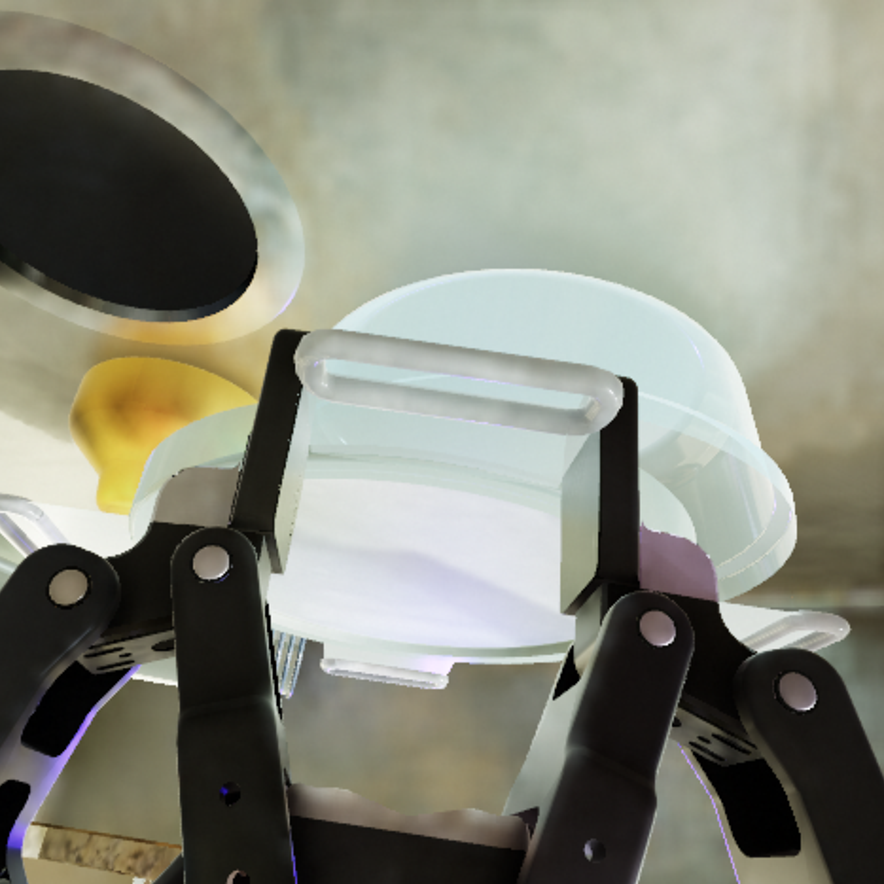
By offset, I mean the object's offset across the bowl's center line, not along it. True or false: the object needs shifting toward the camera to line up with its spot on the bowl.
True

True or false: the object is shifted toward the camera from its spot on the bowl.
False

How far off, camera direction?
5.1 mm too far from the camera.

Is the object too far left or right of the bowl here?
left
